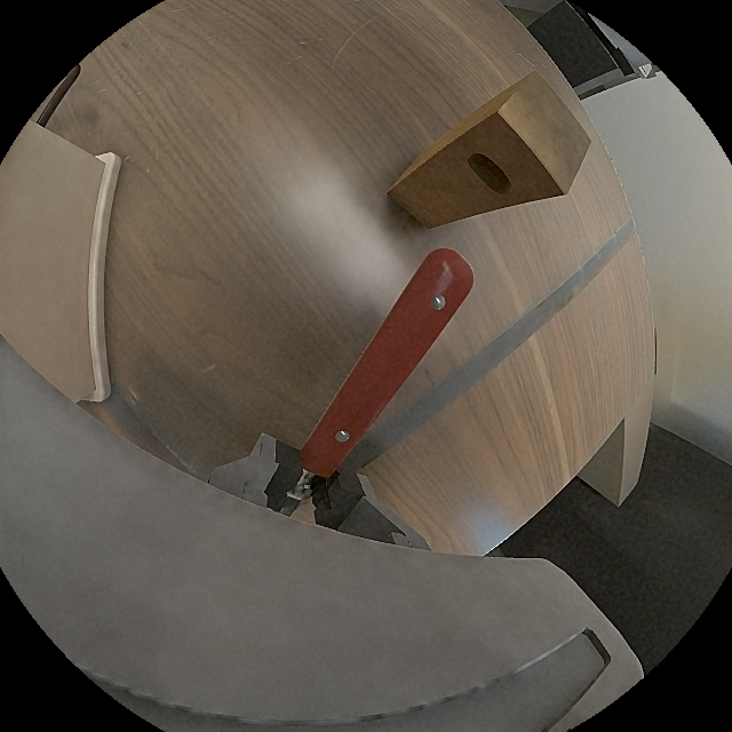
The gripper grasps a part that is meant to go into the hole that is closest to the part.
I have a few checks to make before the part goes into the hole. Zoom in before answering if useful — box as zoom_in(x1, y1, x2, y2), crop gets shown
zoom_in(300, 70, 660, 430)
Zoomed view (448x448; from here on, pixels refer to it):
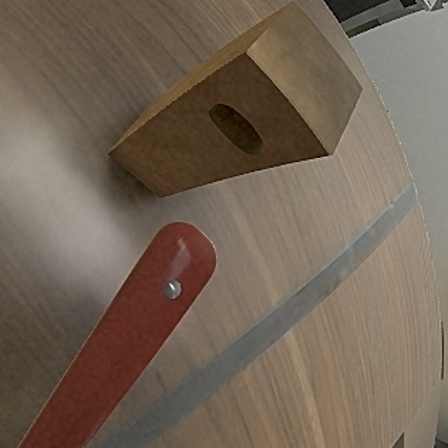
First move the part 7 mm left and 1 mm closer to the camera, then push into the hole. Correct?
Not yet. Swing the part's rear end 4° closer to the camera, pivoting on its leading end. Then make that move, and guide it straight in.
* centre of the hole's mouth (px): (237, 129)
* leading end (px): (199, 232)
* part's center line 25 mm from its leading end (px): (144, 314)
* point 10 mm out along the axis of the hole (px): (221, 151)
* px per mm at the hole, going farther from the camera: 2.1
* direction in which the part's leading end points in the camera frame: [0.56, -0.82, -0.17]
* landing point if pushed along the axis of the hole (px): (257, 147)
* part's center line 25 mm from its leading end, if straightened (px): (143, 313)
